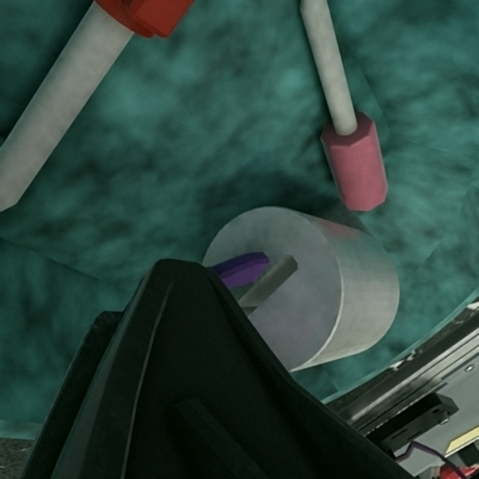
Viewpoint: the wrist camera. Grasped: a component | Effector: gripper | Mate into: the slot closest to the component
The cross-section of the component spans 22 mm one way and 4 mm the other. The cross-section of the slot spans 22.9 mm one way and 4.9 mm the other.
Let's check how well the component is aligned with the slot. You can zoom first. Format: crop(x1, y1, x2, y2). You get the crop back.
crop(170, 220, 320, 370)
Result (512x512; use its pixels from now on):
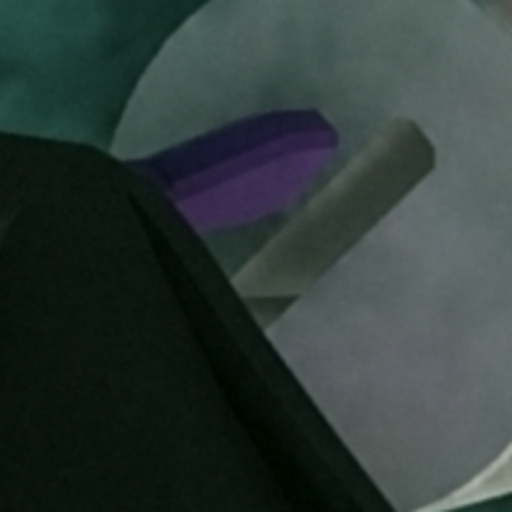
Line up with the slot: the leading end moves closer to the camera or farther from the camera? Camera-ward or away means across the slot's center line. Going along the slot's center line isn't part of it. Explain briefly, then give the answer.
Leading end at [247, 227], slot at [318, 236]
Gap along the axis ≈ 3.4 mm
Pushed straight in, it lands at [271, 228]
Its miss has a component of 46.9 px farther from the camera
Scale that way ≈ 11.36 px/mm
Offset = 46.9 / 11.36 = 4.1 mm
Answer: closer
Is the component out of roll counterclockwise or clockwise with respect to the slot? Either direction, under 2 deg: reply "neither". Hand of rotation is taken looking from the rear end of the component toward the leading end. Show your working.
Across its leading end, its midline runs from [230, 208] to [264, 246]
Matched to the slot, that would run from [232, 206] to [262, 248]
So it's rolled about 5° counterclockwise
Answer: counterclockwise
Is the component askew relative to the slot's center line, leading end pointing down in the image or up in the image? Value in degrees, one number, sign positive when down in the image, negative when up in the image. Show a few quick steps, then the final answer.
Leading end at [247, 227]
10 mm back along its center line: [168, 240]
If it were straight, that would be at [168, 225]
The difference has a component of 15.0 px down in the image
At about 14.58 px/mm, that's 15.0 / 14.58 = 1.0 mm
Its rear end leans asin(1.0 / 10) = 6° that way, so its leading end points up in the image
Answer: -6
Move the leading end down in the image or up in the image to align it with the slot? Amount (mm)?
0.5 mm down
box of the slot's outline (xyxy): [203, 108, 443, 357]
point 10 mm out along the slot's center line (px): [245, 234]
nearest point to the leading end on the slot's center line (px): [294, 235]
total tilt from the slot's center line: 6 deg
